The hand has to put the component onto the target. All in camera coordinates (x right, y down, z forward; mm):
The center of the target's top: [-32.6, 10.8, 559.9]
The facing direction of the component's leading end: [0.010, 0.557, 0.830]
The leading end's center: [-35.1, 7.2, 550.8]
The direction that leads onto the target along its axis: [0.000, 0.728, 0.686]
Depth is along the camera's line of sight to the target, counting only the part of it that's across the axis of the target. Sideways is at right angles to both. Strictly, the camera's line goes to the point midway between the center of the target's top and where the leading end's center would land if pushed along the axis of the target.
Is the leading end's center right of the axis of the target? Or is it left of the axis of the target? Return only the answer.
left
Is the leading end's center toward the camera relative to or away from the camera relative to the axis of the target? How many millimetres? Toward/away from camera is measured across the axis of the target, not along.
4.0 mm toward
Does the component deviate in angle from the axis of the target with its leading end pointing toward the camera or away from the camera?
away
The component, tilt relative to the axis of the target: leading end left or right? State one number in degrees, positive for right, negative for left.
1.7
